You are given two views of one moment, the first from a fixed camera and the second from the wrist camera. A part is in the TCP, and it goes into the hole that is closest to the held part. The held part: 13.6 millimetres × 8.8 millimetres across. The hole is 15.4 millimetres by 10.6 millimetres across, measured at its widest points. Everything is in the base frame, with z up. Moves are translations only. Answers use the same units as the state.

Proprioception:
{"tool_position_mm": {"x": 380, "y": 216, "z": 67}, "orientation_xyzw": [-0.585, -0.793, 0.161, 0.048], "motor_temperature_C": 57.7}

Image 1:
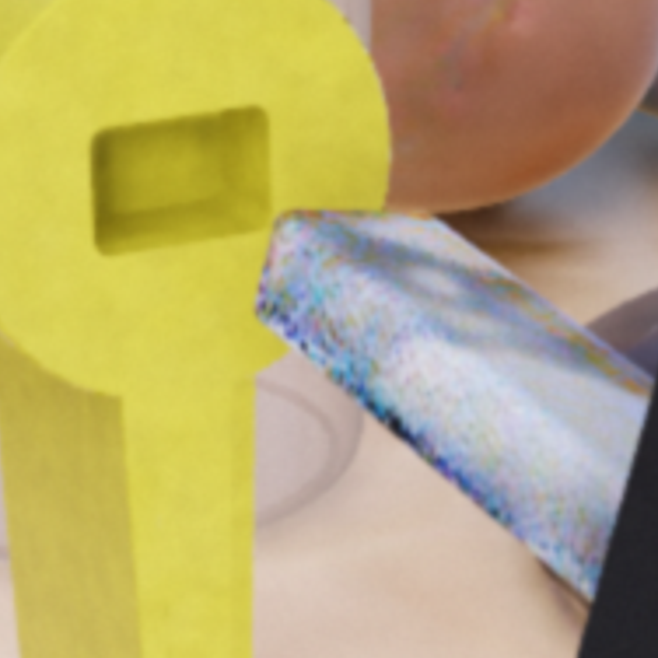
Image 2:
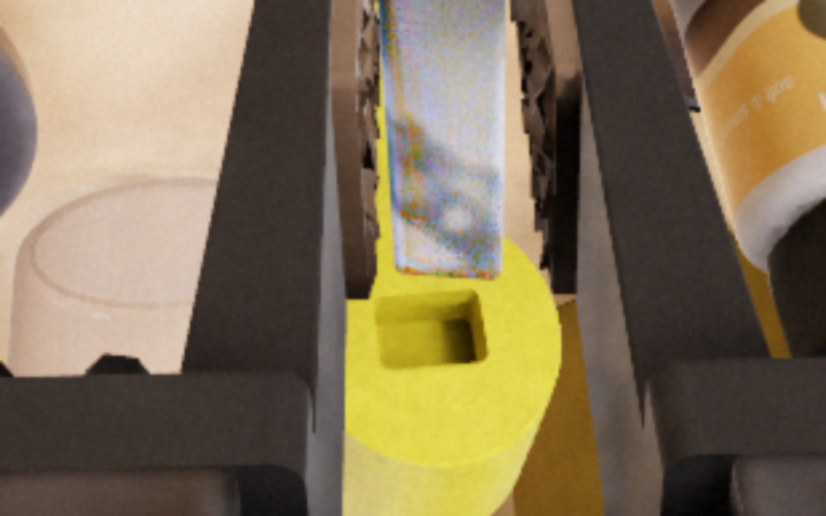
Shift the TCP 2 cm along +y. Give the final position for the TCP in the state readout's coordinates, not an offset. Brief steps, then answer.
Now at {"x": 380, "y": 216, "z": 67}
Move by {"x": 0, "y": 20, "z": 0}
x: 380 + 0 = 380
y: 216 + 20 = 236
z: 67 + 0 = 67
So: {"x": 380, "y": 236, "z": 67}
